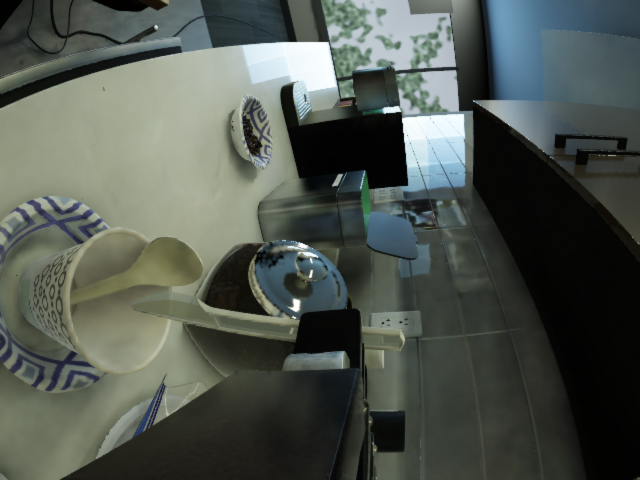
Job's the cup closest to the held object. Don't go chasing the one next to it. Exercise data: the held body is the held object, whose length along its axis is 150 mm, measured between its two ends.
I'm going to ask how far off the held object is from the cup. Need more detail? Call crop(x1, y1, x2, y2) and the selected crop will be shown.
crop(0, 180, 240, 420)
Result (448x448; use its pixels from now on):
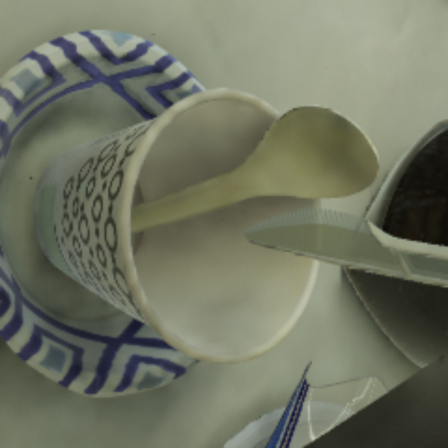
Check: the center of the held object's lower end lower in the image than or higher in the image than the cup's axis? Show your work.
Leading end at (244, 235), cup at (237, 228)
Gap along the axis ≈ 3.2 mm
Pushed straight in, it lands at (238, 234)
Its miss has a component of 5.9 px down in the image
Scale that way ≈ 3.13 px/mm
Offset = 5.9 / 3.13 = 1.9 mm
Final answer: Lower
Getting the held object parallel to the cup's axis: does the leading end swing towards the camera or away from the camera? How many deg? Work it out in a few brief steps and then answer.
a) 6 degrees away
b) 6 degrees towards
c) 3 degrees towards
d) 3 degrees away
Leading end at (244, 235)
50 mm back along its center line: (352, 259)
If it were straight, that would be at (364, 242)
The difference has a component of 11.1 px towards the camera
At about 2.25 px/mm, that's 11.1 / 2.25 = 4.9 mm
Its tail end leans asin(4.9 / 50) = 6° that way, so its leading end points away from the camera
Final answer: b
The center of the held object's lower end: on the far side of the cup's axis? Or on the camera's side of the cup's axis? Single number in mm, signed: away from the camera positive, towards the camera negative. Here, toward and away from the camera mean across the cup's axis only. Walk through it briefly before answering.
Leading end at (244, 235), cup at (237, 228)
Gap along the axis ≈ 3.2 mm
Pushed straight in, it lands at (238, 234)
Its miss has a component of 1.1 px away from the camera
Scale that way ≈ 2.25 px/mm
Offset = 1.1 / 2.25 = 0.5 mm
Final answer: 0.5
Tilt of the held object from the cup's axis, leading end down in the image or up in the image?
Up
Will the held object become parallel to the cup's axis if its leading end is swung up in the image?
No
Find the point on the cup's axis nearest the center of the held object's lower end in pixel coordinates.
(243, 229)
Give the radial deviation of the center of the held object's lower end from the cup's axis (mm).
1.9 mm
